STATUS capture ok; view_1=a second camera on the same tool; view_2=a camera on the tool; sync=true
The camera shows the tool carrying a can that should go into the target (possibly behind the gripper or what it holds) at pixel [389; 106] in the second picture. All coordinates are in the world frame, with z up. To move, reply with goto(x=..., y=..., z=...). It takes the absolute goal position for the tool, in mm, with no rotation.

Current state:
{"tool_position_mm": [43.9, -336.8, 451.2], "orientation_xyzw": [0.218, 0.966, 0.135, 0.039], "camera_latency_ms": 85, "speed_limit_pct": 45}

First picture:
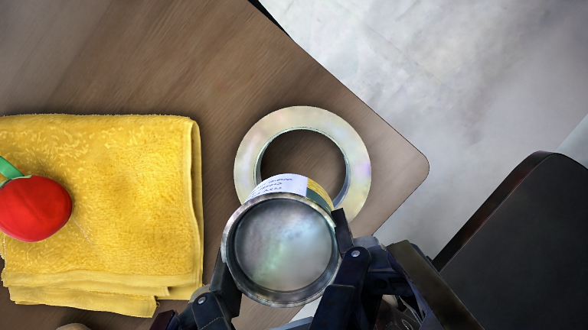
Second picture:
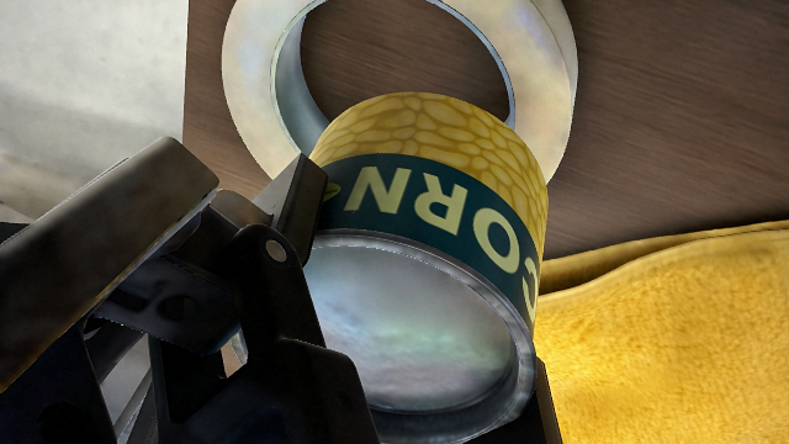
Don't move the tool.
goto(x=43.9, y=-336.8, z=451.2)

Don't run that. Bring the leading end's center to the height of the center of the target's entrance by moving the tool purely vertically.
goto(x=43.9, y=-336.8, z=403.9)
